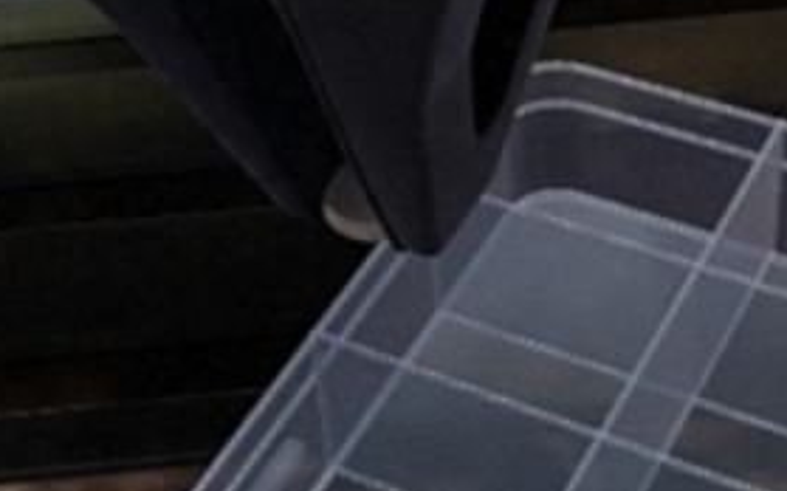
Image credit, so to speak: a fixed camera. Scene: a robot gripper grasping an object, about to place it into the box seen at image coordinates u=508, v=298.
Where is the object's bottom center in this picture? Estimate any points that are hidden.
(380, 210)
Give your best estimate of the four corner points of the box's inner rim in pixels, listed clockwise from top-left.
(430, 184), (693, 266), (598, 430), (318, 331)
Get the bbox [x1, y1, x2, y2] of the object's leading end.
[323, 172, 437, 250]
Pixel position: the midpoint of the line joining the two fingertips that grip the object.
(385, 197)
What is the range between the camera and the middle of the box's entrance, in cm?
20.8 cm
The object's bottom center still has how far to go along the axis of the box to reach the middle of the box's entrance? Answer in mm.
1.4 mm
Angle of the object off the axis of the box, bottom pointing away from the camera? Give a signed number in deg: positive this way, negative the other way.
1
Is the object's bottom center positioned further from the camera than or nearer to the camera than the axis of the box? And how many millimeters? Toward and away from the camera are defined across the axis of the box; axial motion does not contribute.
12.5 mm further
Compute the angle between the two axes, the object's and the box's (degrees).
1
